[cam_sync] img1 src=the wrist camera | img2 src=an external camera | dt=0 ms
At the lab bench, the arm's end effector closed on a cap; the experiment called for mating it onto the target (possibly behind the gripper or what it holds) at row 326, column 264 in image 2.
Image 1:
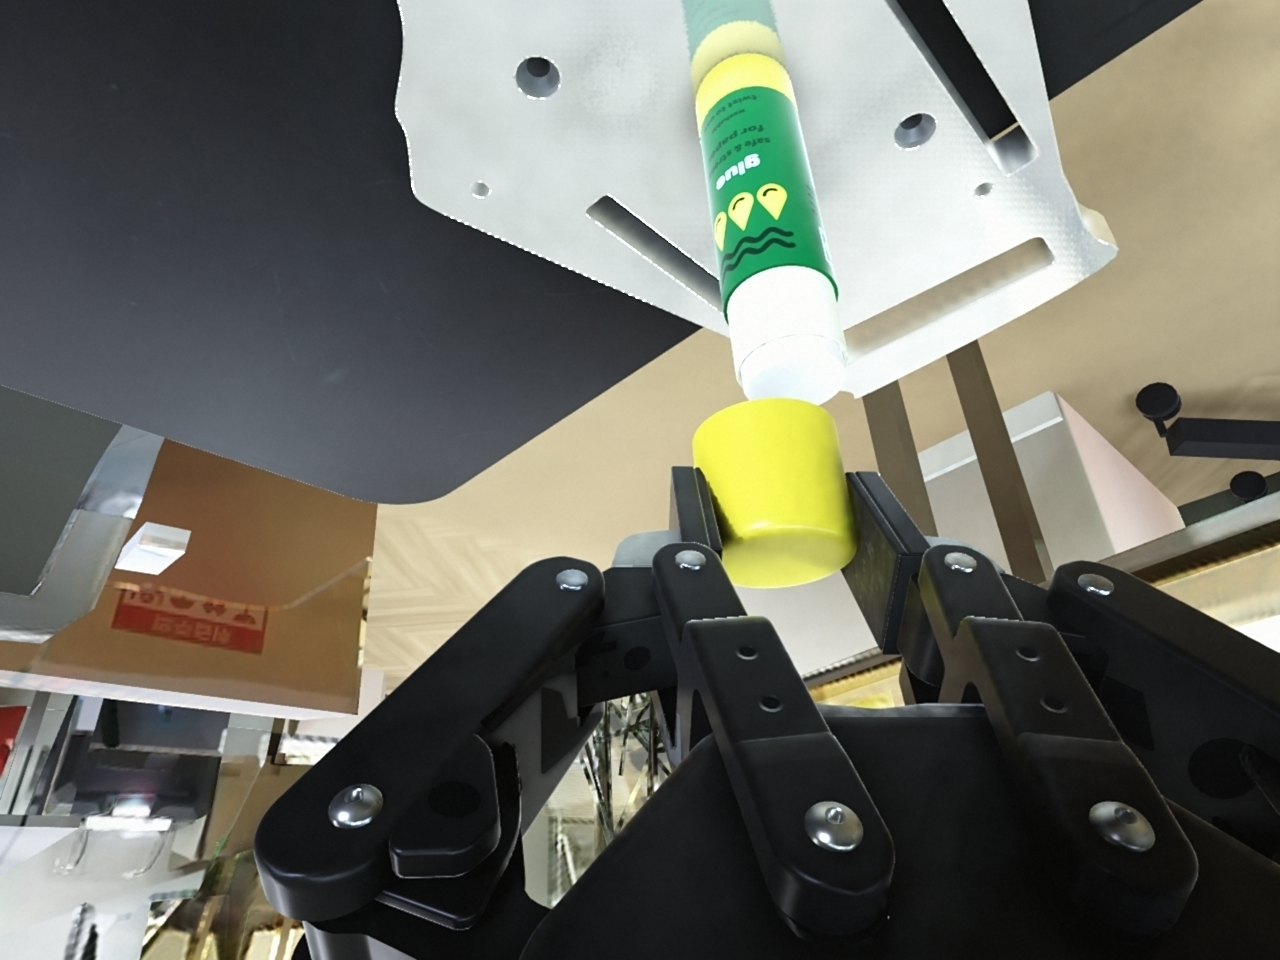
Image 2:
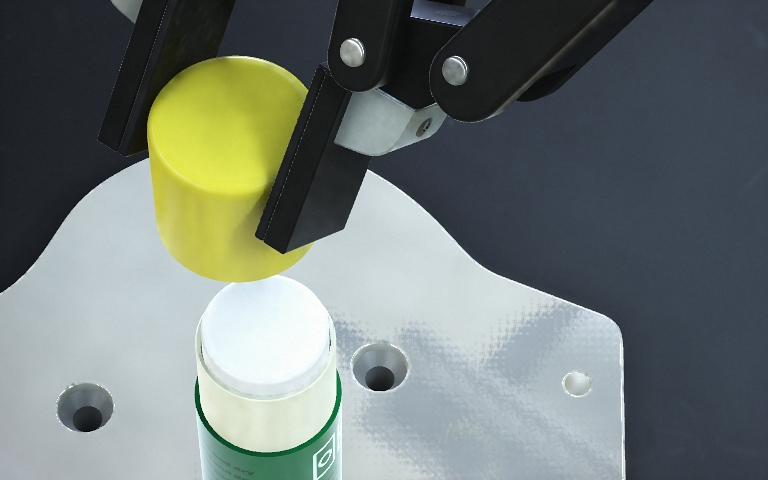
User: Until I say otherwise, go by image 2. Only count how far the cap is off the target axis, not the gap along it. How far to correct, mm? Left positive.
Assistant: -3.5 mm
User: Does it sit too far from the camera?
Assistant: Yes.
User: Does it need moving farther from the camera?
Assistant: No.
